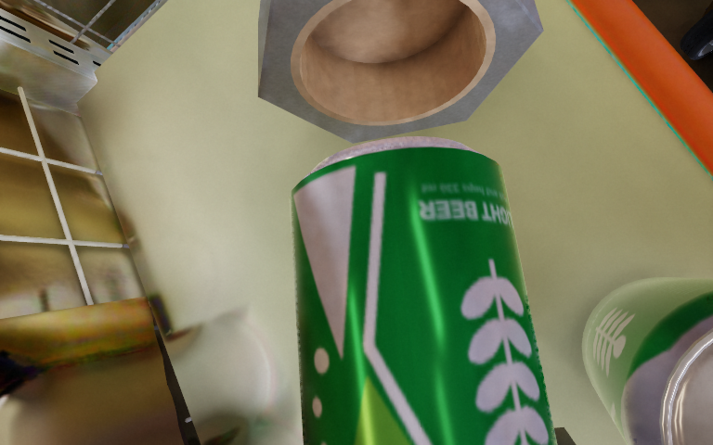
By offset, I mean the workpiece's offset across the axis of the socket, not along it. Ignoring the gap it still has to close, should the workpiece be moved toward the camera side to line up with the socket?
No

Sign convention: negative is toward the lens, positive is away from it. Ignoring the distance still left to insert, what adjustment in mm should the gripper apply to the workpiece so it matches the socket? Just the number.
5.3

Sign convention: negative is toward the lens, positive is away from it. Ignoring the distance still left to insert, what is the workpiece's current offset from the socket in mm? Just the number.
-5.3

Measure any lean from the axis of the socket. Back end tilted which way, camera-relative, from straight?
Away from the camera.

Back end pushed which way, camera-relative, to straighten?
Toward the camera.

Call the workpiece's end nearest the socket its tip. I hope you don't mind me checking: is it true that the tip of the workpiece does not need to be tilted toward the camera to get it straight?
Yes

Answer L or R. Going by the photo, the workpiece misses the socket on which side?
L

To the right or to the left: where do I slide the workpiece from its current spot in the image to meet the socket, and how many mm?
To the right, 4.6 mm
